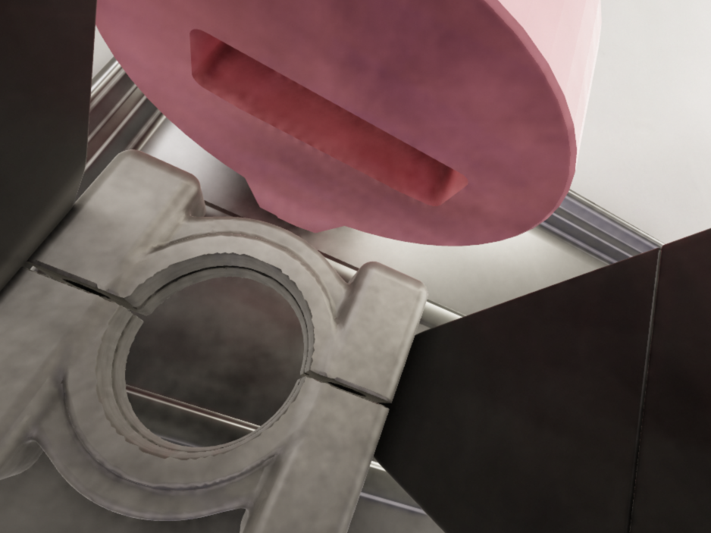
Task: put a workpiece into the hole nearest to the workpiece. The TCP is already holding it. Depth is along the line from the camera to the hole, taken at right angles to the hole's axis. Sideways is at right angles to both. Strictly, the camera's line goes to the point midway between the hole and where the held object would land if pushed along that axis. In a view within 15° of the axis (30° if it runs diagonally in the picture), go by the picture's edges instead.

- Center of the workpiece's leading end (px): [286, 227]
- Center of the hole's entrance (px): [331, 132]
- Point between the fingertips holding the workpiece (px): [235, 330]
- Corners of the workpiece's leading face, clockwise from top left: [124, 138], [433, 277], [408, 294], [144, 178]
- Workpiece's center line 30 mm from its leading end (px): [169, 434]
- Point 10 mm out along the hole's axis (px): [306, 176]
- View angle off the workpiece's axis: 72.2 degrees
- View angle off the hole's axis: 60.0 degrees
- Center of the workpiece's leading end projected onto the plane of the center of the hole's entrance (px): [337, 134]
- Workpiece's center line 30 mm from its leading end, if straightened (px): [171, 435]
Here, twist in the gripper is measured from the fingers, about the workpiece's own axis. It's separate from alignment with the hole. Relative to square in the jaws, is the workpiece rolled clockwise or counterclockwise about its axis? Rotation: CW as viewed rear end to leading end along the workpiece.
Counterclockwise
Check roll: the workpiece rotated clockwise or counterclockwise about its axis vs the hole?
Counterclockwise
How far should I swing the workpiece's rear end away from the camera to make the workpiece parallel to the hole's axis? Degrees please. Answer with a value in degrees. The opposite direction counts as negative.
0.4
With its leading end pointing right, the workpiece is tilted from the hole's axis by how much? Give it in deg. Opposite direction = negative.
0.6
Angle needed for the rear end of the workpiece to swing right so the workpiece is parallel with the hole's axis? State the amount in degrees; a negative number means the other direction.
0.6
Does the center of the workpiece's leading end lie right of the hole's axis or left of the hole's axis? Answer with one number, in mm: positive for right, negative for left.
1.1
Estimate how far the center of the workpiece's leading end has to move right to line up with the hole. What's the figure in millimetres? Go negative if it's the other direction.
-1.1
